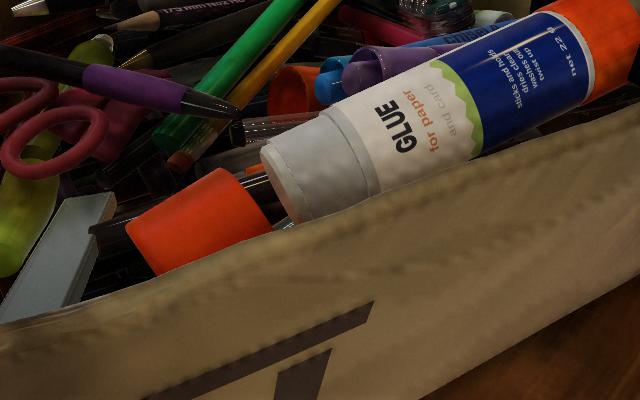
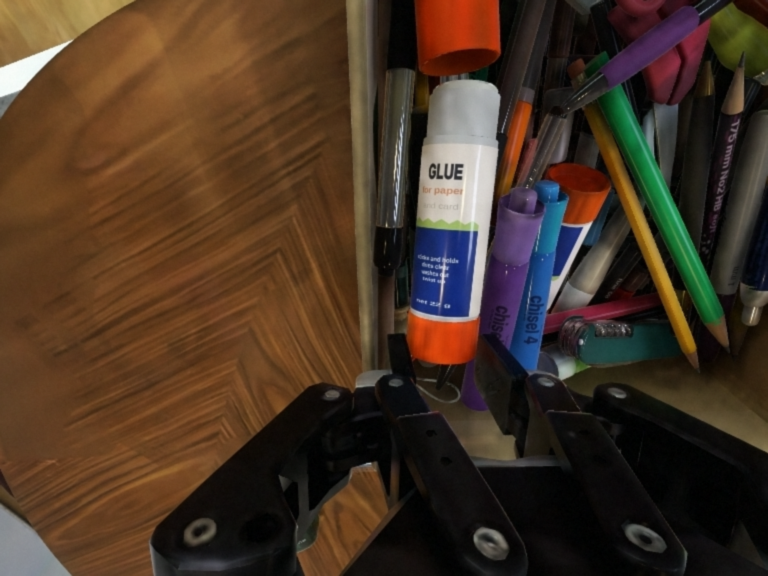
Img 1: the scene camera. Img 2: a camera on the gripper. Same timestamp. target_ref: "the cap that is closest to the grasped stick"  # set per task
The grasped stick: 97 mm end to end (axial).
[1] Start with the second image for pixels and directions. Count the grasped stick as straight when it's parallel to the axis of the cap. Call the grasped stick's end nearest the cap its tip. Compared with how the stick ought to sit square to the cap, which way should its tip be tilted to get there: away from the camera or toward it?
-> Toward it
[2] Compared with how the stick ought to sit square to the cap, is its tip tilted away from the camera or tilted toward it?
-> Away from the camera
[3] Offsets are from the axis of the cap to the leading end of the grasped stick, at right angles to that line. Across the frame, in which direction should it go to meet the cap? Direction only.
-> left
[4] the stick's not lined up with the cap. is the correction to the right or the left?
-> to the left
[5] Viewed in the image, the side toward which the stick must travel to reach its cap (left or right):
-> Left
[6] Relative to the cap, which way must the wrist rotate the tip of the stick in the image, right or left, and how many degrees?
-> Left, 8.7 degrees
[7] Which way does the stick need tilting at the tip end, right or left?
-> Left
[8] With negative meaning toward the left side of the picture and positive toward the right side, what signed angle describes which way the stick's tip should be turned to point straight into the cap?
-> -8.7°
